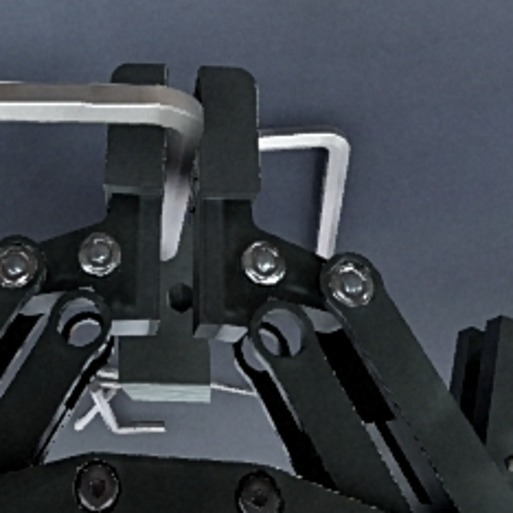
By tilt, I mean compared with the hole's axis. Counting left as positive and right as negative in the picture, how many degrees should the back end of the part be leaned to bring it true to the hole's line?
5°

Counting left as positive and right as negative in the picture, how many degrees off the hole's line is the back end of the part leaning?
-5°

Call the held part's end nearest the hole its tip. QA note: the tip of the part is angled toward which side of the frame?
Left

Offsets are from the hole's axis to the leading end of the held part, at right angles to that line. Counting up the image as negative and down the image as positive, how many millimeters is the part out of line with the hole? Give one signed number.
-4.0 mm

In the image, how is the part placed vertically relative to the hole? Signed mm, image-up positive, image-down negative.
+4.0 mm

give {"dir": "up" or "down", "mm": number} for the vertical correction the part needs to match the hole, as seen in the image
{"dir": "down", "mm": 4.0}

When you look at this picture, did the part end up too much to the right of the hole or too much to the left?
left
